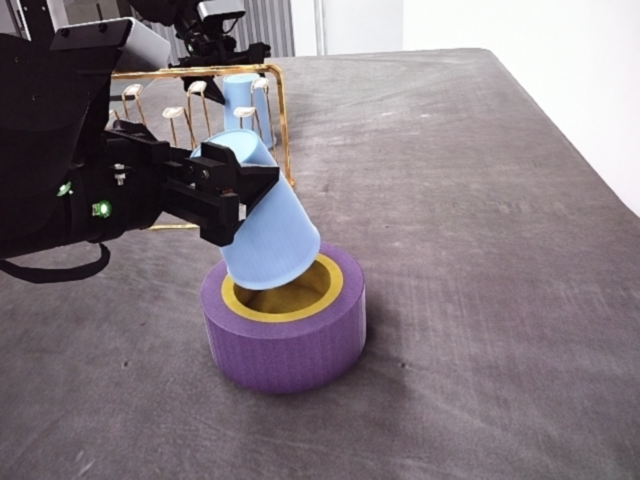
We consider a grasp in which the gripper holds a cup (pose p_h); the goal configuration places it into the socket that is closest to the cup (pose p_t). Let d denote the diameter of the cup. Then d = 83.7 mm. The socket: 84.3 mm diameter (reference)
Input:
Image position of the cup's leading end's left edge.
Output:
(227, 267)
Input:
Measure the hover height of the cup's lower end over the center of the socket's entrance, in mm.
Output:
25 mm
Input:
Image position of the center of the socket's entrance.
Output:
(282, 281)
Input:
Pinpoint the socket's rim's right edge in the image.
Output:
(330, 275)
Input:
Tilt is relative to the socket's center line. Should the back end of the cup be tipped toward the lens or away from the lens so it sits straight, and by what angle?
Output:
Away from the lens, 9°
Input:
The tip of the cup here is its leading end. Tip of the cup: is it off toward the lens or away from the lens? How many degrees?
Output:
Away from the lens, 9°
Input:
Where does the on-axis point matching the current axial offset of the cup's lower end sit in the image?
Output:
(279, 257)
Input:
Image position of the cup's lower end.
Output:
(273, 252)
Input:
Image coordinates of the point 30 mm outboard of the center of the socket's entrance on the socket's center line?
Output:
(278, 253)
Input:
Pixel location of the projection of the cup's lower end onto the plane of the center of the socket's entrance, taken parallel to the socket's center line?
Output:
(276, 276)
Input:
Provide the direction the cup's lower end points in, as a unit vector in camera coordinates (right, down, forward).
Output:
[0.28, 0.70, 0.66]
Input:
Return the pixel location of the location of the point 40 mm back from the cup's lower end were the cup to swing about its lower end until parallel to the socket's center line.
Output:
(268, 211)
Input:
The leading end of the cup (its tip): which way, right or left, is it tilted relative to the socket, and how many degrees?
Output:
Right, 14°
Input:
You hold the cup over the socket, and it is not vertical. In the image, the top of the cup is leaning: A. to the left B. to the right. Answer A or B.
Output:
A
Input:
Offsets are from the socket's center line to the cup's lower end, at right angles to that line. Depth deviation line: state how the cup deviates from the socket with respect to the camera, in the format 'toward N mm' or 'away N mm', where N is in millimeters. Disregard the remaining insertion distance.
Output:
away 10 mm
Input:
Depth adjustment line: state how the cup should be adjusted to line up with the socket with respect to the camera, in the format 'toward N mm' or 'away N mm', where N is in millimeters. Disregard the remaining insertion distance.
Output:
toward 10 mm
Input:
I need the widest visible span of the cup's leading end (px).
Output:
99 px
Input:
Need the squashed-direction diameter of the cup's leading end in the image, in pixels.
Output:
64 px
